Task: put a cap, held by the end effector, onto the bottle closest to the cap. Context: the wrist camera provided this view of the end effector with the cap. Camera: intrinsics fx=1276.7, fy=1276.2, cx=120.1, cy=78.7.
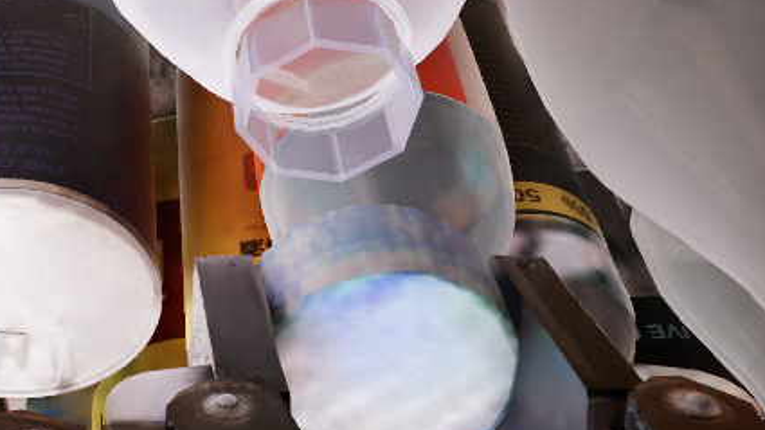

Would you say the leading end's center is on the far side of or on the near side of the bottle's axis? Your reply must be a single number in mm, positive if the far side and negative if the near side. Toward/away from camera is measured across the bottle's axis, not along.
6.2

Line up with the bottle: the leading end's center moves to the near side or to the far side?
near side
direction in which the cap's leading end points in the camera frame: [0.00, -0.46, 0.89]
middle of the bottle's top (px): [328, 113]

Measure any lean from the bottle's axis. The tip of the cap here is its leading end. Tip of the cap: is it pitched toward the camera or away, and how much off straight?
Away, 9.6°
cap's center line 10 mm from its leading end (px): [380, 359]
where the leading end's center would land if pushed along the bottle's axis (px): [333, 144]
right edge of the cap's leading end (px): [494, 284]
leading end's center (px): [366, 309]
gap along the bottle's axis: 33.1 mm

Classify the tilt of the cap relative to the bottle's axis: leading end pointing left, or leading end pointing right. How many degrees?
2.7 deg left
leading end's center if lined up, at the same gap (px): [361, 276]
